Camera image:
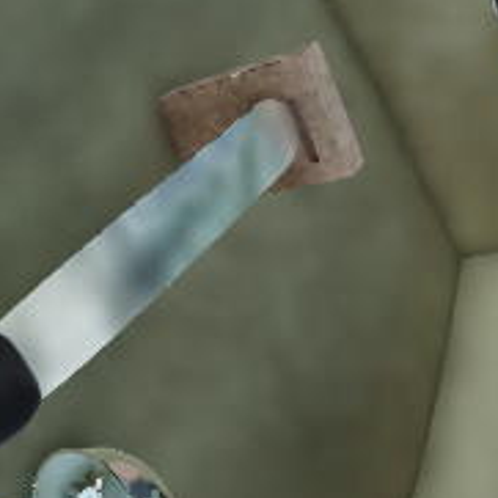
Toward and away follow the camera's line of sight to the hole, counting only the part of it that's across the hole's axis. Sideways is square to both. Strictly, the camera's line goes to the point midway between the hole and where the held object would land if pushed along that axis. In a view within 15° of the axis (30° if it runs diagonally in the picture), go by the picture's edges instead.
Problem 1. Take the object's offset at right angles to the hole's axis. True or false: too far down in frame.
False
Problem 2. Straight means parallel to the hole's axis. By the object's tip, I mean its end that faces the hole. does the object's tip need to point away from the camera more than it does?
yes
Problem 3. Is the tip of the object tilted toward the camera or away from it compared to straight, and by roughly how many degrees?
Toward the camera, 6°
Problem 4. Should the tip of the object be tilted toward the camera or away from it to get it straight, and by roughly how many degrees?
Away from the camera, 6°
